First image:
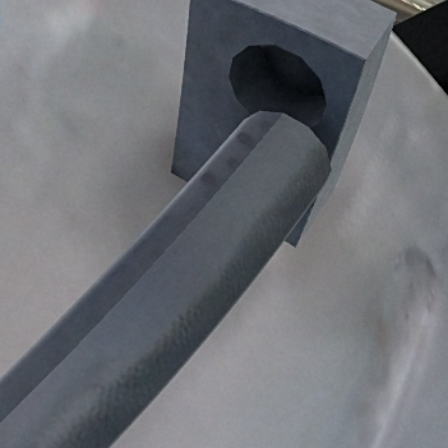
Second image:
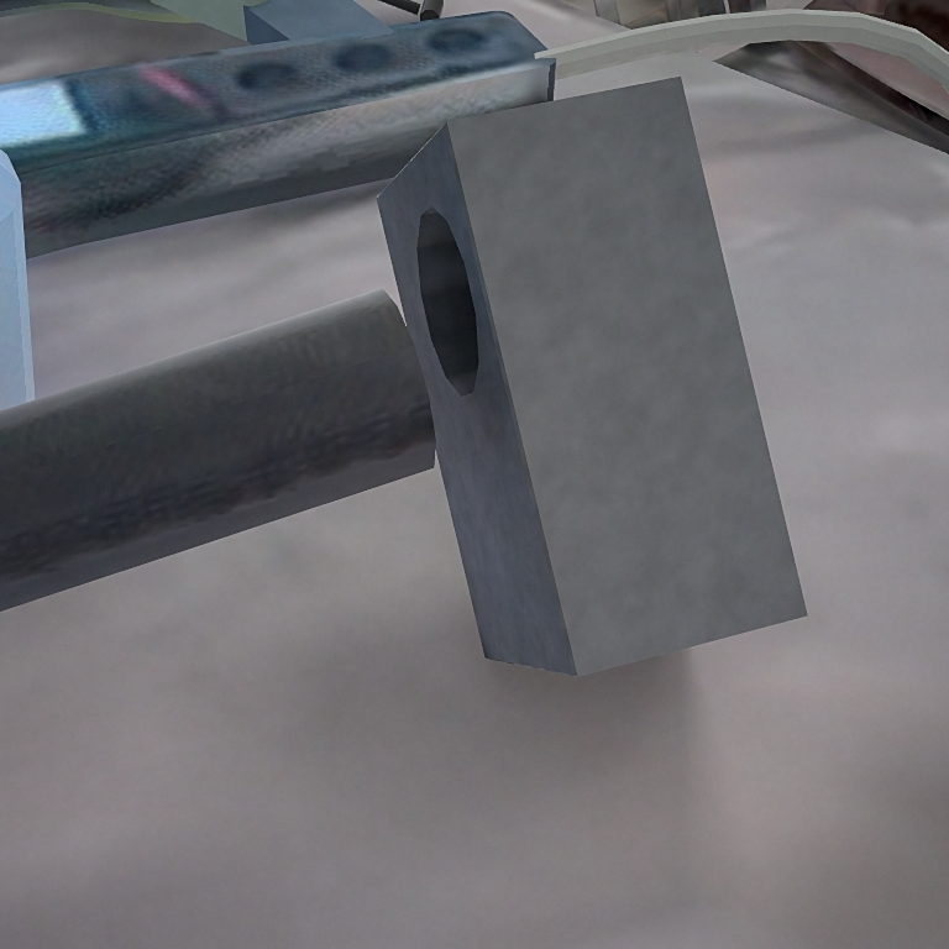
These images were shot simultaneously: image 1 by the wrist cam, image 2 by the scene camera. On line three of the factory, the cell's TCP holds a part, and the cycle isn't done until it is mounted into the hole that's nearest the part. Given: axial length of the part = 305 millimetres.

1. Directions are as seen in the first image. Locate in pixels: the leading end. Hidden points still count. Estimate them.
(285, 151)

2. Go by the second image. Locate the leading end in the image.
(406, 379)

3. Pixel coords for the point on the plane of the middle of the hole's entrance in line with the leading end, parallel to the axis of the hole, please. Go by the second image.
(478, 363)

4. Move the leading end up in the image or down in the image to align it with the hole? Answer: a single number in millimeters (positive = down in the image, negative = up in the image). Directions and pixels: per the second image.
-12.3

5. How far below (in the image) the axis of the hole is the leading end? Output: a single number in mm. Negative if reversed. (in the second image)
12.3

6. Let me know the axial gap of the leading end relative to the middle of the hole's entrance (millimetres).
13.8

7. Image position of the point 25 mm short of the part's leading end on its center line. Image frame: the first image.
(252, 193)

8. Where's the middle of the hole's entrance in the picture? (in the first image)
(276, 89)

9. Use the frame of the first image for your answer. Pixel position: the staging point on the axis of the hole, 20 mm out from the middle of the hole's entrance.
(253, 114)

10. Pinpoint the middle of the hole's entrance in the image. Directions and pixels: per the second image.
(446, 302)

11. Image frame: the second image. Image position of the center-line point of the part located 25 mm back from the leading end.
(275, 422)

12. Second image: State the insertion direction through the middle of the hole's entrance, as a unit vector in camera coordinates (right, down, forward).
[0.95, -0.23, 0.23]

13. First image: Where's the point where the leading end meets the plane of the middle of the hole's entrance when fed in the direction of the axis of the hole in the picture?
(299, 132)

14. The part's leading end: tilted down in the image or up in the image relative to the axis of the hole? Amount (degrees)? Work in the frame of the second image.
5 degrees up

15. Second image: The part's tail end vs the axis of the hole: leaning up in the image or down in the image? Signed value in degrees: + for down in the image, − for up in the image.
5

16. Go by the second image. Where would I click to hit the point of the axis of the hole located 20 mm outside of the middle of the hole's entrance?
(345, 324)

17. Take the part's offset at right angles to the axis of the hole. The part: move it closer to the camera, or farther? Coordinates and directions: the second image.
Farther
